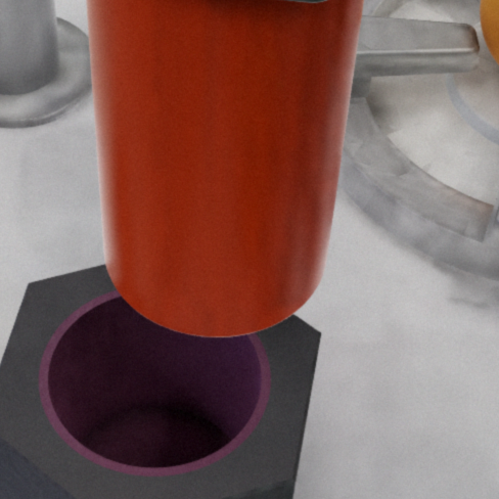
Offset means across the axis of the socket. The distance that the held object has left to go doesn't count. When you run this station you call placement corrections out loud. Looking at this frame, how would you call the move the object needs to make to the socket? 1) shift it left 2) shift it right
1

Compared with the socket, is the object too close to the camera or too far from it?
Too far

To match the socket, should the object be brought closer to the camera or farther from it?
Closer

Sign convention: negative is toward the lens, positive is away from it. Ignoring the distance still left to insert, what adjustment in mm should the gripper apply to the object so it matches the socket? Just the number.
-4.6
